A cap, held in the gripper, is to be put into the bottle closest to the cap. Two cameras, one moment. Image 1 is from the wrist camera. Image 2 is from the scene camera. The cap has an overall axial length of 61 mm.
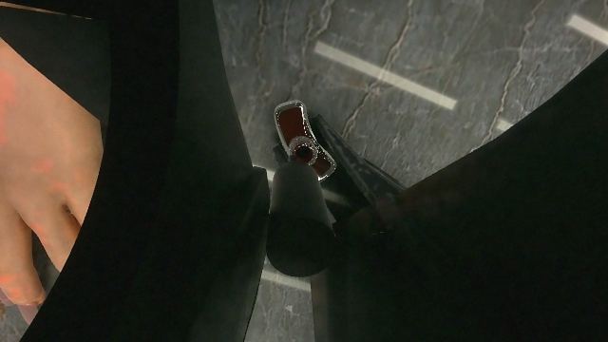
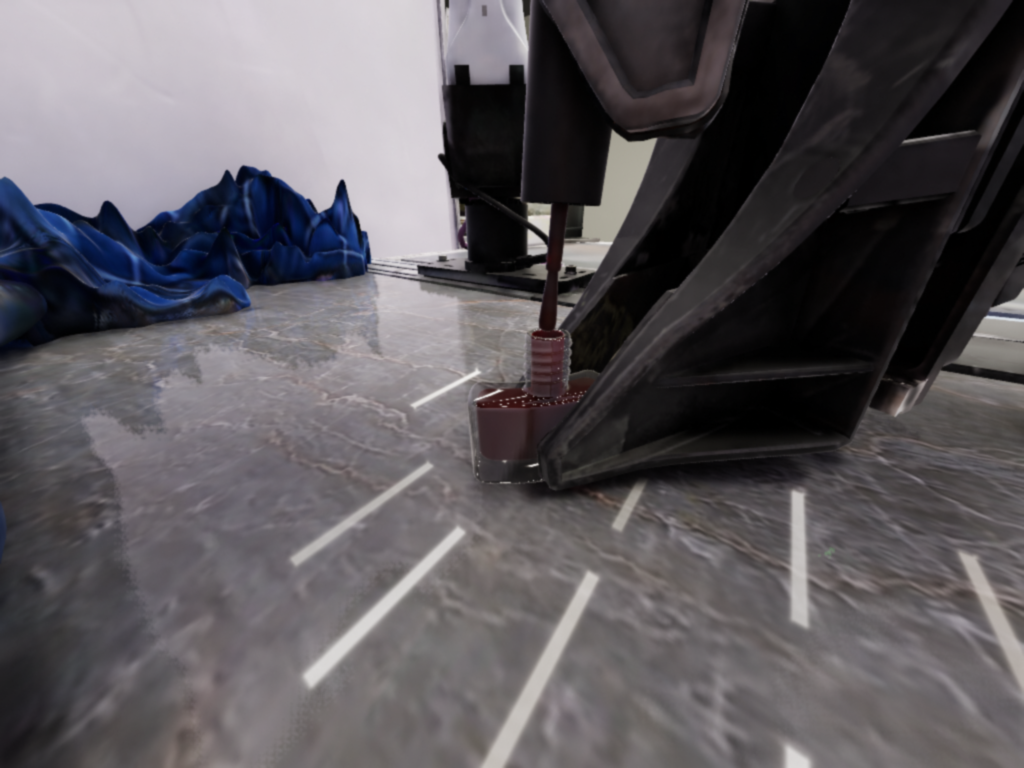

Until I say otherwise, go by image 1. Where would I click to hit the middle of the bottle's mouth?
(303, 155)

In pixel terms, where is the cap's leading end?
(293, 157)

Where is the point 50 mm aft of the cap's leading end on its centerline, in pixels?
(298, 222)

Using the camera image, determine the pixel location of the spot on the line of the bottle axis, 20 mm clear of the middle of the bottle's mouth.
(307, 169)

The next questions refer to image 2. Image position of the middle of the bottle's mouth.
(547, 333)

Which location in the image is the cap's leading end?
(546, 329)

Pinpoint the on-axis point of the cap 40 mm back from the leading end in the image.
(569, 101)

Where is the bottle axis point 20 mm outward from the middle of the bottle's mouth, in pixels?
(551, 244)

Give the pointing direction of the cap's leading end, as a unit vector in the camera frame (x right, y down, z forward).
[-0.05, 0.88, 0.47]

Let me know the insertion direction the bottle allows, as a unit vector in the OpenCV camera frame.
[0.01, 0.89, 0.46]

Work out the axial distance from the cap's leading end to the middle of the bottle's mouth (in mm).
2.6 mm

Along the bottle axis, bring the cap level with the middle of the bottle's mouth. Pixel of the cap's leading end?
(546, 340)

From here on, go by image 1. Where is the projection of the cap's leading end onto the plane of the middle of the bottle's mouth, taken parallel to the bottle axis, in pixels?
(292, 156)

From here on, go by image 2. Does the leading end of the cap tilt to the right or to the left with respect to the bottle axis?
Left

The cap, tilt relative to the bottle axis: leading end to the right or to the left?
Left

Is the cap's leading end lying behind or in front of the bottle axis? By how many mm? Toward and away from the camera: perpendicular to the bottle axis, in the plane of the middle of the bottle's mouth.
In front, 4.6 mm

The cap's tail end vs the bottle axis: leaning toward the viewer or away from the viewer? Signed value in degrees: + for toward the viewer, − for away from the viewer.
0

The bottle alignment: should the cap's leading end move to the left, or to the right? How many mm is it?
Right, 0.3 mm

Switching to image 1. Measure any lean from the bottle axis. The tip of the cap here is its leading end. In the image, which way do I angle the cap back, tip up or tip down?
Tip down

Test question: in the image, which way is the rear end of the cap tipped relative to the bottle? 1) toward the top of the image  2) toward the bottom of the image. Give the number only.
2
